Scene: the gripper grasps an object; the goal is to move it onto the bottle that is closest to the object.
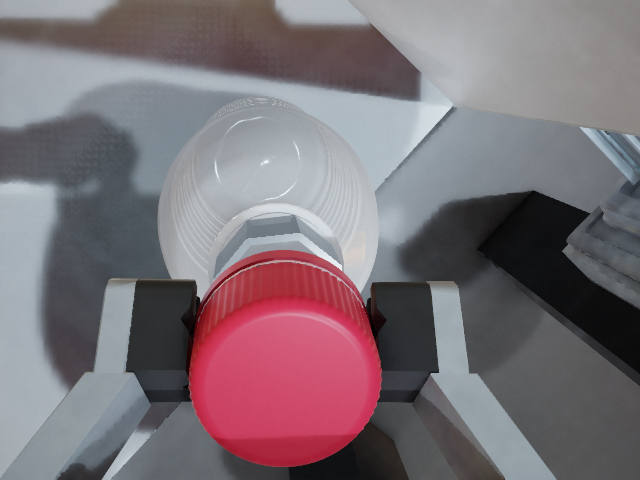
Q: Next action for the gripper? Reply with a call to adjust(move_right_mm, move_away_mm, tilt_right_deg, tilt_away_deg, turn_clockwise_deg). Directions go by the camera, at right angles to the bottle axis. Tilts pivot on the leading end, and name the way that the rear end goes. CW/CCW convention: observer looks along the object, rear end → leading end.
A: adjust(0.4, -4.3, 2, -5, 0)
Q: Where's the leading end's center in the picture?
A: [282, 330]
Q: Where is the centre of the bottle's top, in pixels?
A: [280, 297]
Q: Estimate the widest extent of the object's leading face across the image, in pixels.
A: 172 px
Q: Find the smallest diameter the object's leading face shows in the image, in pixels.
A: 156 px
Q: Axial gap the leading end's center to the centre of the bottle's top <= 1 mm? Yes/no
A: no
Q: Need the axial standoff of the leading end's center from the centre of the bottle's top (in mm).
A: 6 mm
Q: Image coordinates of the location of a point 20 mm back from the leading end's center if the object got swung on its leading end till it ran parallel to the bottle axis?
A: [288, 374]
